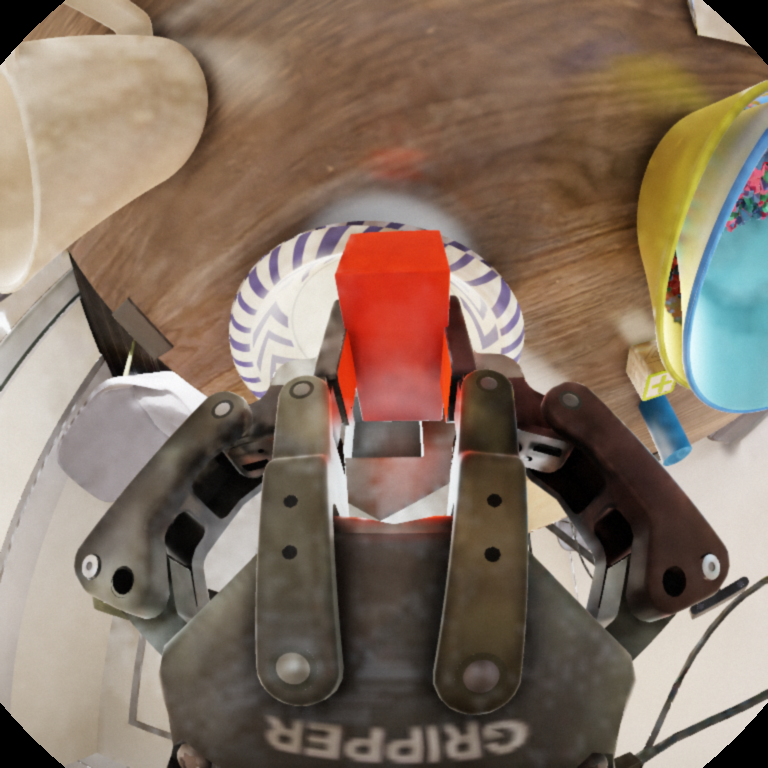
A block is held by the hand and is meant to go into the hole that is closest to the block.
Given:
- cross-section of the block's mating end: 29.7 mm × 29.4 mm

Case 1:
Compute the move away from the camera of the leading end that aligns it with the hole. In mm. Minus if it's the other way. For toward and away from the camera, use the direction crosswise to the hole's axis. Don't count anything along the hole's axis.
-8.9

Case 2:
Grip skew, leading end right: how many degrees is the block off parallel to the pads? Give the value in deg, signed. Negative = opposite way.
1

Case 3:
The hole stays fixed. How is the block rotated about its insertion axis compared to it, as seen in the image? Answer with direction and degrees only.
clockwise 2 degrees

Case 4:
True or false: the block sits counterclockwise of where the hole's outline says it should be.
False.

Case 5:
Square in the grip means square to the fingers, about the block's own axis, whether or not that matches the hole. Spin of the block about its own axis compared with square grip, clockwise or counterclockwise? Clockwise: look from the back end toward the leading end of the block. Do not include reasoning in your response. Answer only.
clockwise

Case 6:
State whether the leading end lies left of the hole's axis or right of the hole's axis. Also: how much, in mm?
8.4 mm right

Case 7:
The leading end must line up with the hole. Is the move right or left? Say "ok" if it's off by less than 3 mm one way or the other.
left

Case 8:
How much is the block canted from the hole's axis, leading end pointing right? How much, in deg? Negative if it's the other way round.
1

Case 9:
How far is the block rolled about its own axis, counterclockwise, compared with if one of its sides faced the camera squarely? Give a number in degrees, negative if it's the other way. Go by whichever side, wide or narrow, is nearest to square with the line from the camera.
-4
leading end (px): x=402, y=392
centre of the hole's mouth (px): x=383, y=424
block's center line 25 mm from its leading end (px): x=399, y=343
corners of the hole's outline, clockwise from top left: x=349, y=396, x=420, y=395, x=423, y=456, x=341, y=457
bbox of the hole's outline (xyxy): [341, 395, 423, 457]
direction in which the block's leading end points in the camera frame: [0.08, 0.70, 0.71]
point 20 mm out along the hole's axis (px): x=379, y=391
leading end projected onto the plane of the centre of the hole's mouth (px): x=402, y=405
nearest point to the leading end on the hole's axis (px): x=382, y=412
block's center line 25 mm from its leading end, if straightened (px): x=400, y=344
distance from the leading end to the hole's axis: 12.2 mm
